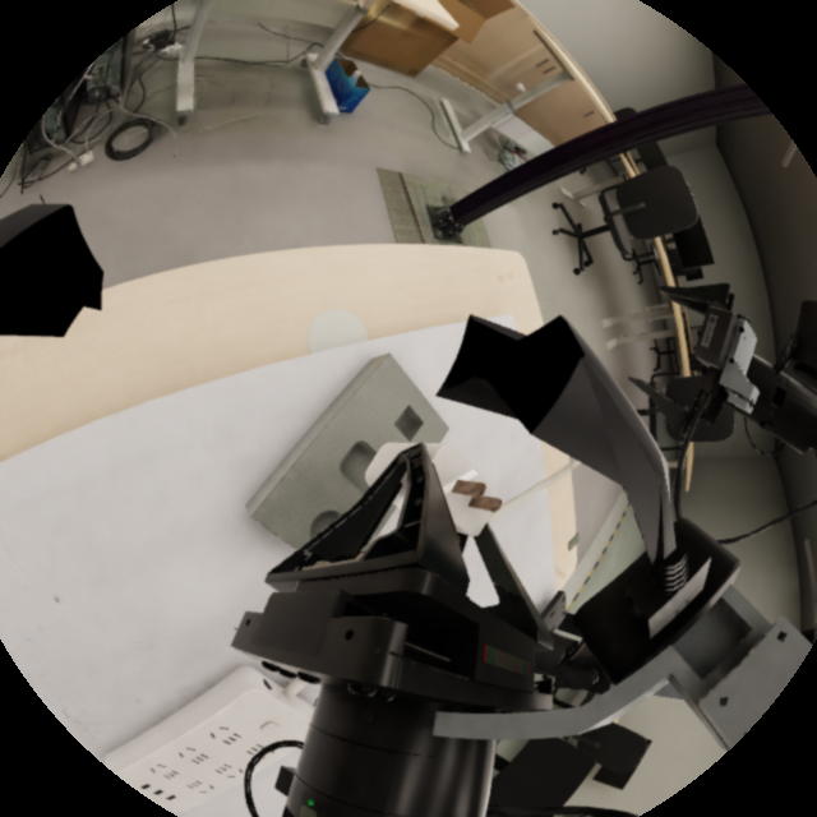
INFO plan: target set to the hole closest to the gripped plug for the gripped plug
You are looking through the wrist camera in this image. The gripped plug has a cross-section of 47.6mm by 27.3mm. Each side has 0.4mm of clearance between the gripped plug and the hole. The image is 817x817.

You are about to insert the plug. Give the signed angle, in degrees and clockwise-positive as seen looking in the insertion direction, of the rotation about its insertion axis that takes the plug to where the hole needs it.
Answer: +5°
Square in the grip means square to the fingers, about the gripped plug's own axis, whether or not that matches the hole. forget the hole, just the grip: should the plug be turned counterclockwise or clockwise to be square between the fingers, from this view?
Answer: clockwise
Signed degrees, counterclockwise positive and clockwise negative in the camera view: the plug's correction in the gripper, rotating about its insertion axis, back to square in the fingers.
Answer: -5°
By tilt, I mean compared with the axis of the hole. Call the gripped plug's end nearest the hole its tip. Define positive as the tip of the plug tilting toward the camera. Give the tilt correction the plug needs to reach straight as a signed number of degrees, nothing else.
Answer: 3
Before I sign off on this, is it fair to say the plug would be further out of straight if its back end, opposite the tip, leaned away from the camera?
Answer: No
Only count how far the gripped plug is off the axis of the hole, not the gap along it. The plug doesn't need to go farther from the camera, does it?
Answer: Yes, it does.
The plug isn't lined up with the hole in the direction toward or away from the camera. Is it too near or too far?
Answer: Too near
